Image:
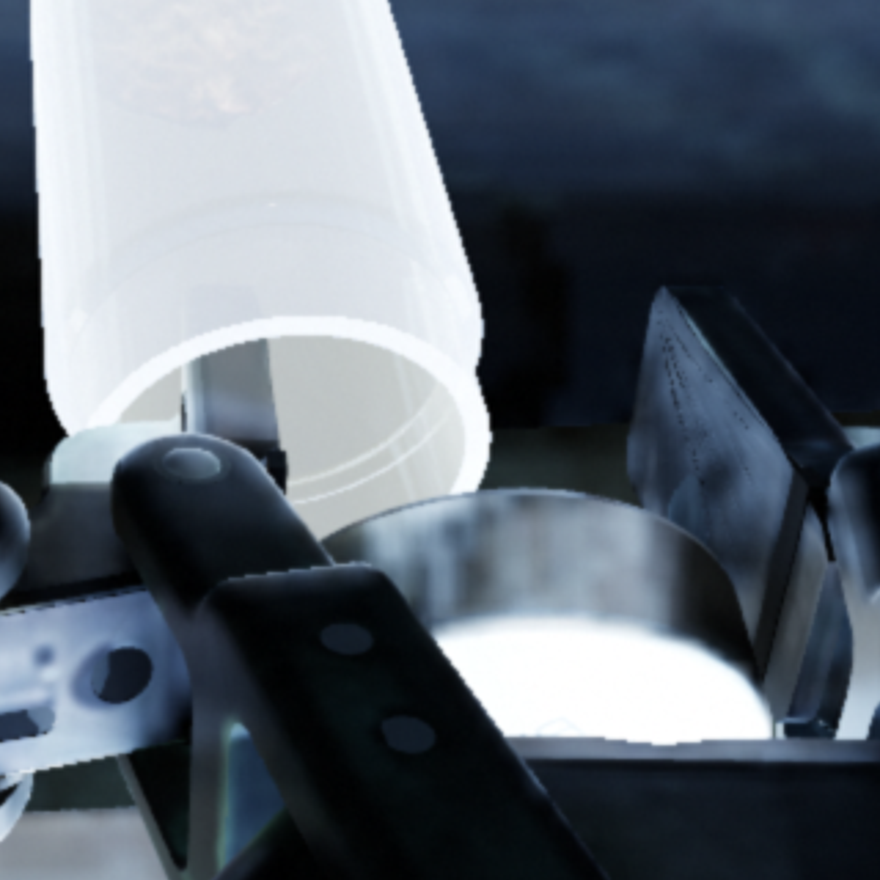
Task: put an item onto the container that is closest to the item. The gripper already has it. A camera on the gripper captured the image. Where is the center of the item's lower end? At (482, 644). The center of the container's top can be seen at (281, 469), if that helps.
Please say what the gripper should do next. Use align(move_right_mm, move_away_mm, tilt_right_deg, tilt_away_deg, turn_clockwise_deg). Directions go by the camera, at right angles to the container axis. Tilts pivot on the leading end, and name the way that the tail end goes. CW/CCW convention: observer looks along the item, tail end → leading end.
align(-14.5, -11.7, 4, 0, 0)

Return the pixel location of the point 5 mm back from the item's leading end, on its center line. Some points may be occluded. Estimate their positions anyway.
(489, 691)

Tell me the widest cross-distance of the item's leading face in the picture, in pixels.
502 px

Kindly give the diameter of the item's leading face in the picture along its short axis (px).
282 px

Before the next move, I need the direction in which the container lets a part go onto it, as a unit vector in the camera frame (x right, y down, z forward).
[-0.05, -0.73, 0.69]

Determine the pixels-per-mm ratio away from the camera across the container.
7.2

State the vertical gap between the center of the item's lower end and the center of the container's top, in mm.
14.9 mm

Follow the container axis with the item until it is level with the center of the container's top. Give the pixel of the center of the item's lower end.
(451, 518)
